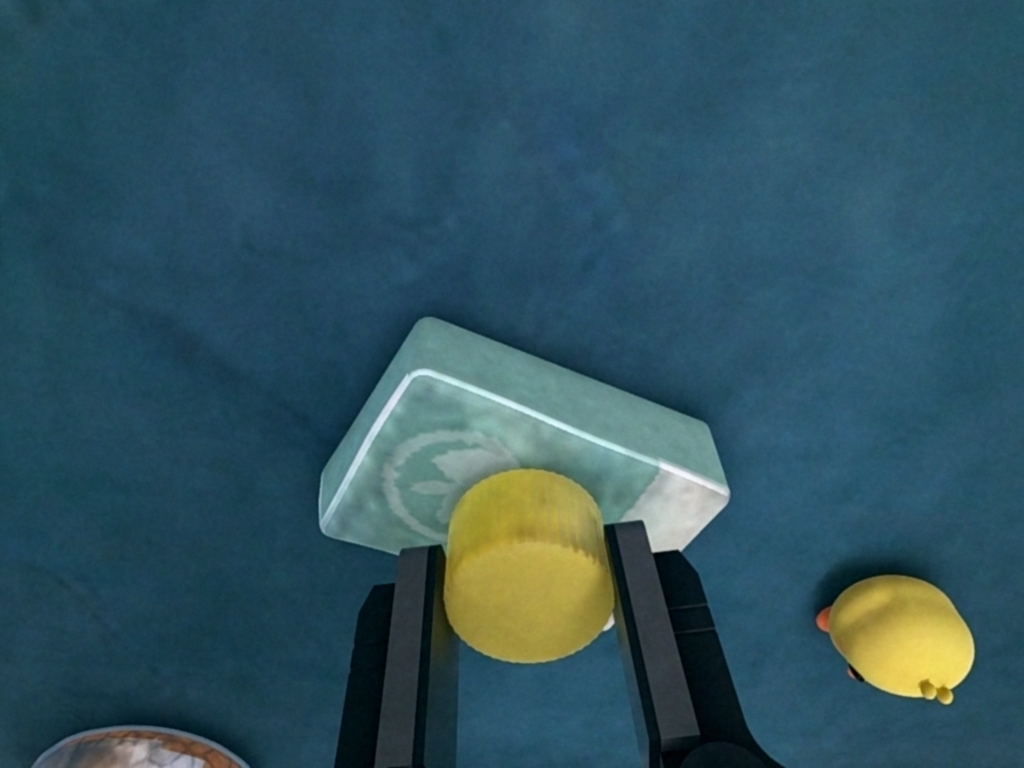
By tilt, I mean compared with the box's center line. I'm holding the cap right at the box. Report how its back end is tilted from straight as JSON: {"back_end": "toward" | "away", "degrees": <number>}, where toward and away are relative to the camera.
{"back_end": "toward", "degrees": 6}
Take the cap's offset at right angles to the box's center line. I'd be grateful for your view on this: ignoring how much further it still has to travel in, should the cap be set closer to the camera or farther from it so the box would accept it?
farther
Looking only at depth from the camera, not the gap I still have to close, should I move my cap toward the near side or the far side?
Toward the far side.
